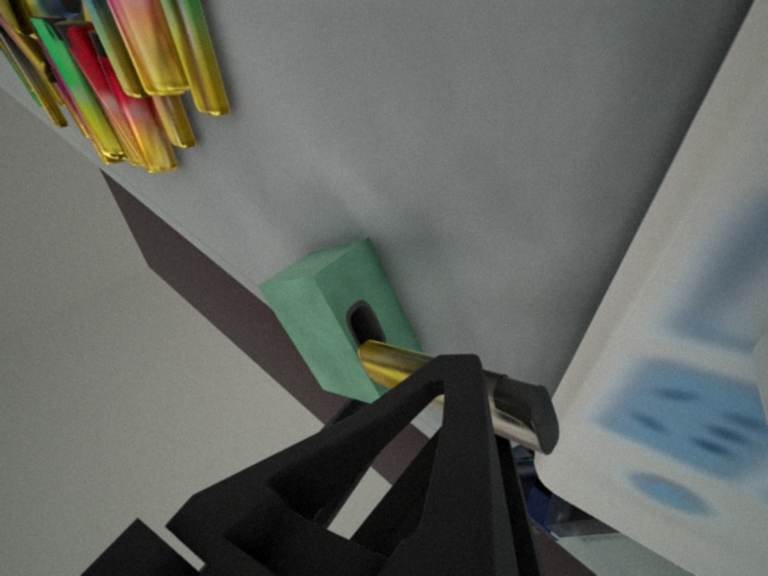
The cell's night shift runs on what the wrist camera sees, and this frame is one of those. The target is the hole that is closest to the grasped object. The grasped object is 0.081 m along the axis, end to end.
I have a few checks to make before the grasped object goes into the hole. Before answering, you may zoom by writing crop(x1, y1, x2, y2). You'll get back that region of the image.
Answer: crop(260, 280, 470, 490)
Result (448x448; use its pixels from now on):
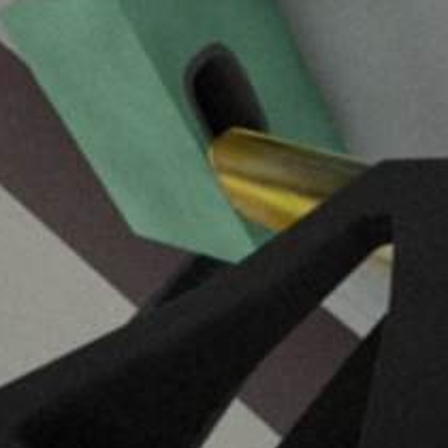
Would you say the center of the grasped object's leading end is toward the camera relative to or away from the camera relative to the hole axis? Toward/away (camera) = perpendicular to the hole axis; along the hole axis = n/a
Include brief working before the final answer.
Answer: Leading end at (235, 171), hole at (228, 108)
Gap along the axis ≈ 6.8 mm
Pushed straight in, it lands at (215, 168)
Its miss has a component of 7.0 px toward the camera
Scale that way ≈ 3.33 px/mm
Offset = 7.0 / 3.33 = 2.1 mm
=> toward
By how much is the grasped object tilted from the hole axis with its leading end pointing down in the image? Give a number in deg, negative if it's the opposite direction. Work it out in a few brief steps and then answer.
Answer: Leading end at (235, 171)
20 mm back along its center line: (294, 191)
If it were straight, that would be at (304, 181)
The difference has a component of 10.6 px down in the image
At about 5.3 px/mm, that's 10.6 / 5.3 = 2.0 mm
Its rear end leans asin(2.0 / 20) = 6° that way, so its leading end points up in the image
=> -6
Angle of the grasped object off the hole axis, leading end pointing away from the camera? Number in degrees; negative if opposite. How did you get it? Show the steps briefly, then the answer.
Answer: If it were straight, the grasped object would be seen about 43° from end-on
It's seen about 37° from end-on
Its rear end leans 43 - 37 = 6° toward the camera, so its leading end points away from the camera
=> +6
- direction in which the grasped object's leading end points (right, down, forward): [-0.60, -0.01, 0.80]
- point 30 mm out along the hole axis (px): (329, 113)
